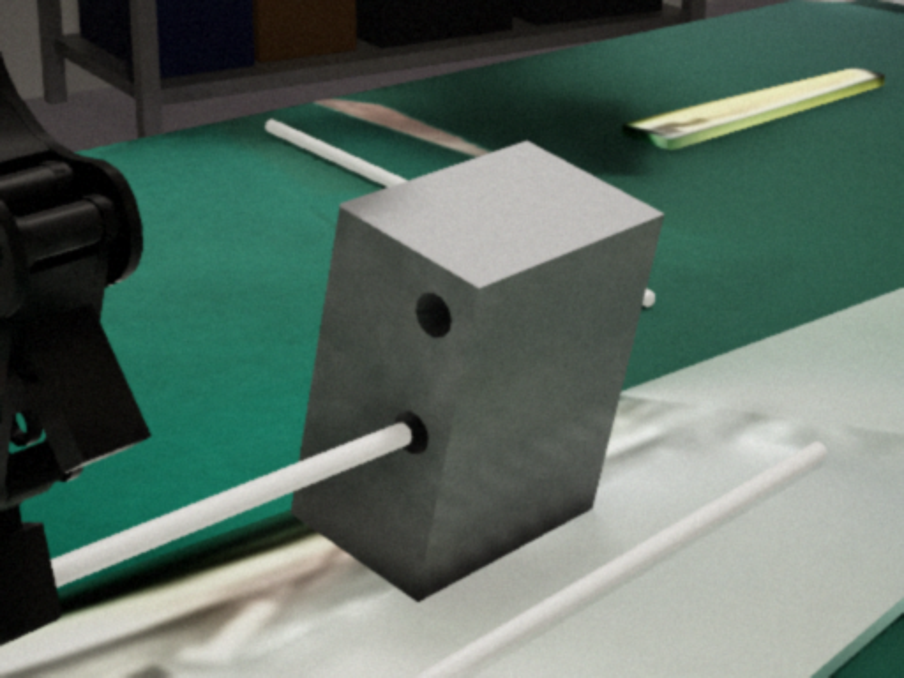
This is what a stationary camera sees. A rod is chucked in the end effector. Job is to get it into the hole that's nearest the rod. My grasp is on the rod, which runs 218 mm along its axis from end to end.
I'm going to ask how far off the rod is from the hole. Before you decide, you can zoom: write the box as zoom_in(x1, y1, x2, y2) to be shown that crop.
zoom_in(290, 340, 470, 520)
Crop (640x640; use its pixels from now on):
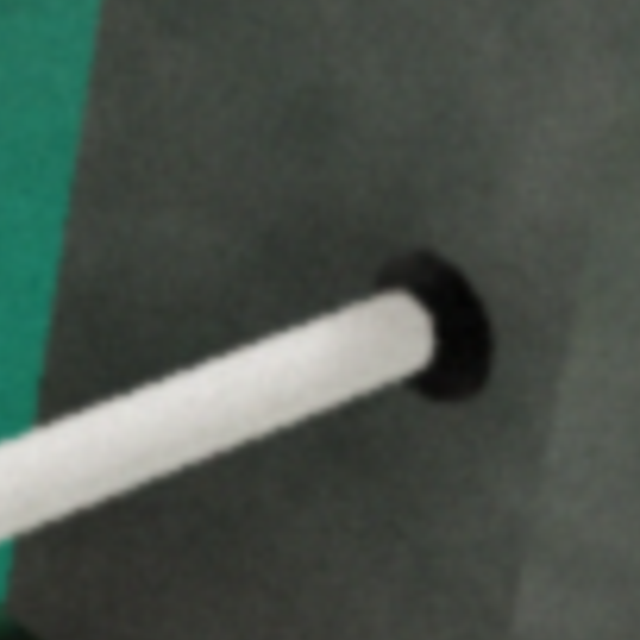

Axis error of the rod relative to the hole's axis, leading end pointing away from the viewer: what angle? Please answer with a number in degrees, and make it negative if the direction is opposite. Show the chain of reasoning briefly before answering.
Leading end at [409, 328]
20 mm back along its center line: [171, 424]
If it were straight, that would be at [161, 441]
The difference has a component of 15.4 px toward the viewer
At about 11.89 px/mm, that's 15.4 / 11.89 = 1.3 mm
Its rear end leans asin(1.3 / 20) = 4° that way, so its leading end points away from the viewer
=> 4

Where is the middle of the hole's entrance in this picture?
[432, 327]

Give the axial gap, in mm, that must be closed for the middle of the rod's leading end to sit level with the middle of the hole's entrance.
1.6 mm

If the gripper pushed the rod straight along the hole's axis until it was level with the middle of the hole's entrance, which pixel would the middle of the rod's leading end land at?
[429, 319]
